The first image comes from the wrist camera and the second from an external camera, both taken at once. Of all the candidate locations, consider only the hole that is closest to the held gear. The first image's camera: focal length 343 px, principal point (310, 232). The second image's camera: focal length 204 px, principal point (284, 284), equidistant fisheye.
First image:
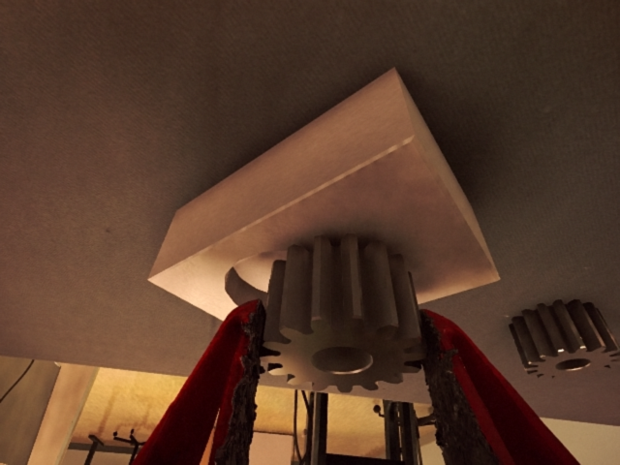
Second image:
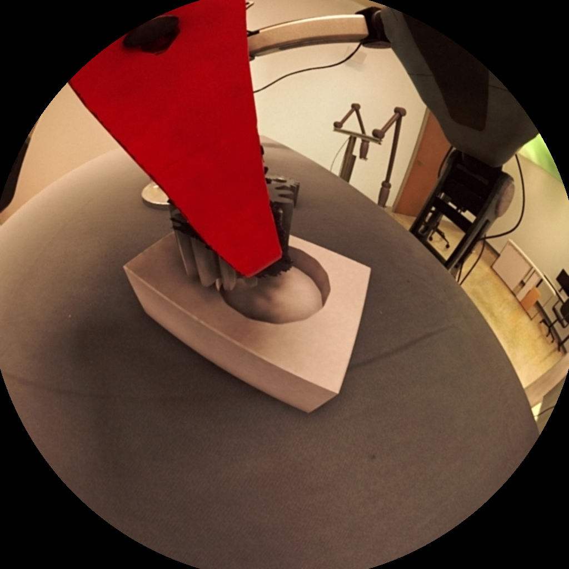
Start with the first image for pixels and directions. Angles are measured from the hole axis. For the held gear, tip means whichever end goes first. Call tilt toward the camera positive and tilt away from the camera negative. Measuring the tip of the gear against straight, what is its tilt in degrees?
-3°
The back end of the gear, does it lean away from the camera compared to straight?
No
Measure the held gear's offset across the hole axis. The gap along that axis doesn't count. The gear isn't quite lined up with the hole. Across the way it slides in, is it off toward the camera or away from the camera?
toward
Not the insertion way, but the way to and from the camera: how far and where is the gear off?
11.0 mm too close to the camera
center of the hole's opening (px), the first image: (290, 291)
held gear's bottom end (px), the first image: (339, 281)
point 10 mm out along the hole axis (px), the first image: (288, 319)
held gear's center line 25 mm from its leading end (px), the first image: (341, 360)
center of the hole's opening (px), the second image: (274, 274)
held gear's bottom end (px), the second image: (234, 251)
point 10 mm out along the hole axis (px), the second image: (277, 253)
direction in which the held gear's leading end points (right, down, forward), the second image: [-0.10, 0.69, 0.72]
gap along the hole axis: 0.25 cm
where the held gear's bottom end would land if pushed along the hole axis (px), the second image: (234, 256)
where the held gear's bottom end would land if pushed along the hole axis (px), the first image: (339, 274)
